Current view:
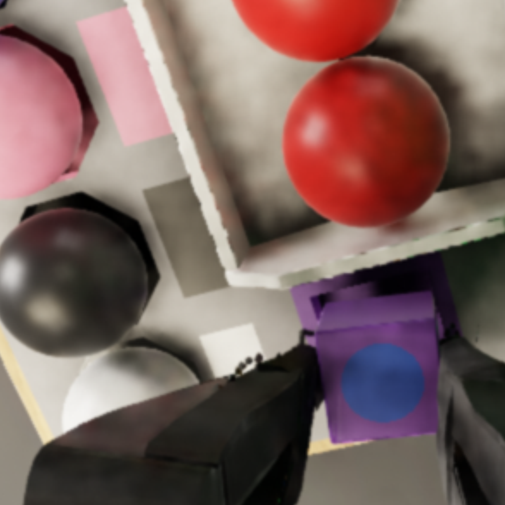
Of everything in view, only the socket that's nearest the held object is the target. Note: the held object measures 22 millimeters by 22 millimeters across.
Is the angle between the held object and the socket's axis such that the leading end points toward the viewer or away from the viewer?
Away

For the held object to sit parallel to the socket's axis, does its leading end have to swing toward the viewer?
Yes

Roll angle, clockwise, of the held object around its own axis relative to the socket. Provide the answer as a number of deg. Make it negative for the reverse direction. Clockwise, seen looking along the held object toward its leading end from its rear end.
7.3
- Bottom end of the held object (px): (384, 348)
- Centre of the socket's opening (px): (383, 336)
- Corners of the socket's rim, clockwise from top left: (309, 296), (428, 268), (455, 375), (341, 400)
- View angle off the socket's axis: 24.4 degrees
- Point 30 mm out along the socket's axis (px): (378, 405)
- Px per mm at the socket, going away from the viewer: 4.3
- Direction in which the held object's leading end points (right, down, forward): [0.03, -0.25, 0.97]
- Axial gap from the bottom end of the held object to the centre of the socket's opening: 6 mm
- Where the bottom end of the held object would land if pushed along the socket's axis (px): (385, 336)
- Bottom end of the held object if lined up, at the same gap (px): (382, 348)
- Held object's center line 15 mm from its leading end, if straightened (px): (382, 381)
